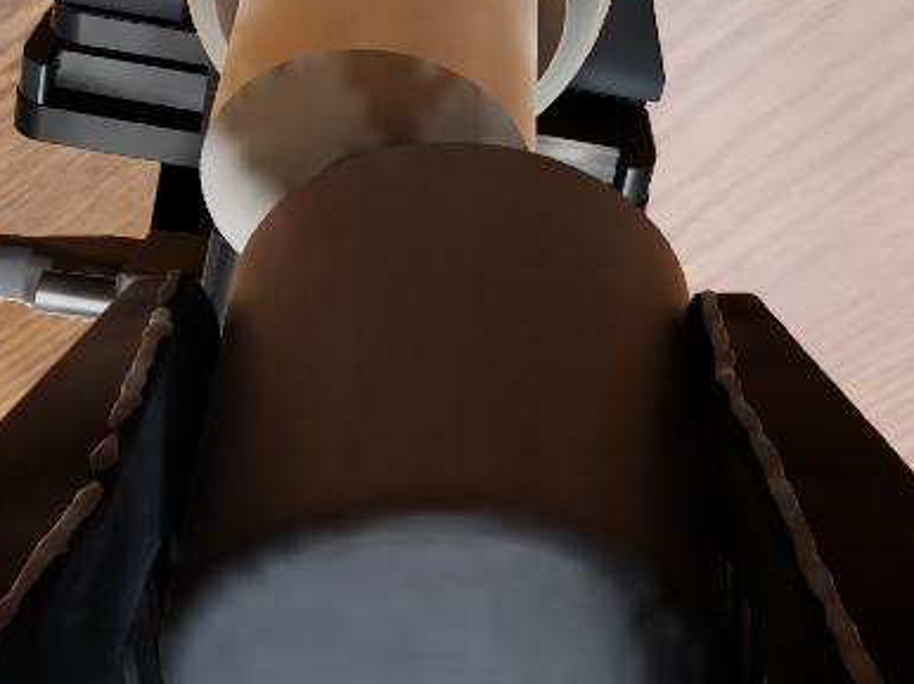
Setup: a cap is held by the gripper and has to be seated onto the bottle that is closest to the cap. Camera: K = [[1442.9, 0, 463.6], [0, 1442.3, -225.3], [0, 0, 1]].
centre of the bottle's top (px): (366, 192)
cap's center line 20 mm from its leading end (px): (447, 593)
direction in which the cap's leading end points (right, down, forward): [0.03, -0.45, 0.89]
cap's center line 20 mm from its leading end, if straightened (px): (447, 594)
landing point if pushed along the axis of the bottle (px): (465, 197)
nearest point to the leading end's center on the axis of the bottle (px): (349, 315)

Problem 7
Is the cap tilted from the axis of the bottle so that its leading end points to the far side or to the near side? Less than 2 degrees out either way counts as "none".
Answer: none

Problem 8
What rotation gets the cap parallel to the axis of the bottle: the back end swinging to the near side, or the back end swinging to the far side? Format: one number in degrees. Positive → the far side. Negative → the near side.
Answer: 0.3

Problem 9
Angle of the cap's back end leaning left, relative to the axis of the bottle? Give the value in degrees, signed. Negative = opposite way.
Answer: 0.0
